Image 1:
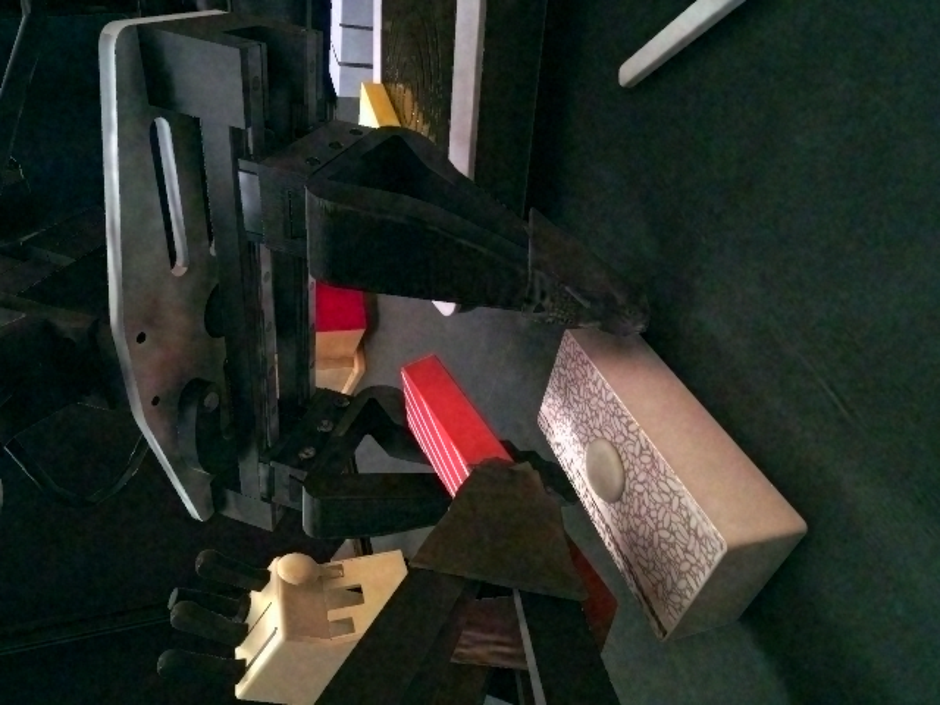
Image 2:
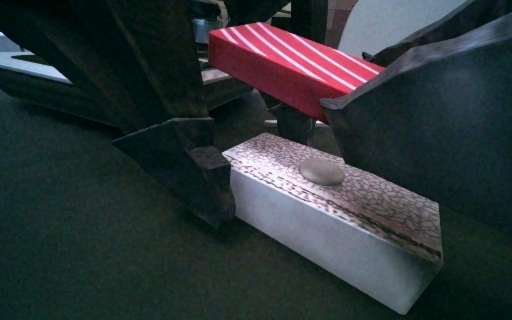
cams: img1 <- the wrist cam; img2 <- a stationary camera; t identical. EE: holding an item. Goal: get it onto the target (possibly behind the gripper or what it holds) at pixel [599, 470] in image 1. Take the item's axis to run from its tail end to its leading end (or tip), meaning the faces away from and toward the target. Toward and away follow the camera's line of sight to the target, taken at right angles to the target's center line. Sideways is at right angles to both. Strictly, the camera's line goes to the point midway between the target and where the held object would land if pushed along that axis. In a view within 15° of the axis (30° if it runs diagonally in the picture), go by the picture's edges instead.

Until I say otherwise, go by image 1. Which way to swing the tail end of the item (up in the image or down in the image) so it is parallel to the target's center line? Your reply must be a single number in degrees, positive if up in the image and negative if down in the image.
16

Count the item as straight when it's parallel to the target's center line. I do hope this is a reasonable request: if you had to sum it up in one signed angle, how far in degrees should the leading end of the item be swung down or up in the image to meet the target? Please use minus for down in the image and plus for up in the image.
-16°

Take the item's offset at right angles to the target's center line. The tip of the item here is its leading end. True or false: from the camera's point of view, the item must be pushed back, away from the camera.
False

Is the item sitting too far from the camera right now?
Yes
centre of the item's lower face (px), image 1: (507, 485)
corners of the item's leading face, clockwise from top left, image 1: (433, 351), (622, 602), (602, 653), (438, 413)
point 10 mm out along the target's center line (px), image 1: (563, 477)
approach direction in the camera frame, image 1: [0.94, -0.08, 0.33]
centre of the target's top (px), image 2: (322, 168)
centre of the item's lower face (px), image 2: (329, 101)
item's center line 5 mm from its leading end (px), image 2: (336, 84)
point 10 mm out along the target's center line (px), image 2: (329, 141)
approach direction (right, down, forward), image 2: [-0.09, 0.87, 0.48]
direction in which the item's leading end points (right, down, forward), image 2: [-0.14, 0.71, 0.69]
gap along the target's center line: 23.0 mm
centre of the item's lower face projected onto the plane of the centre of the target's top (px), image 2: (313, 168)
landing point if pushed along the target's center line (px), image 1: (592, 470)

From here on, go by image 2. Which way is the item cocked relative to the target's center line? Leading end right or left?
left
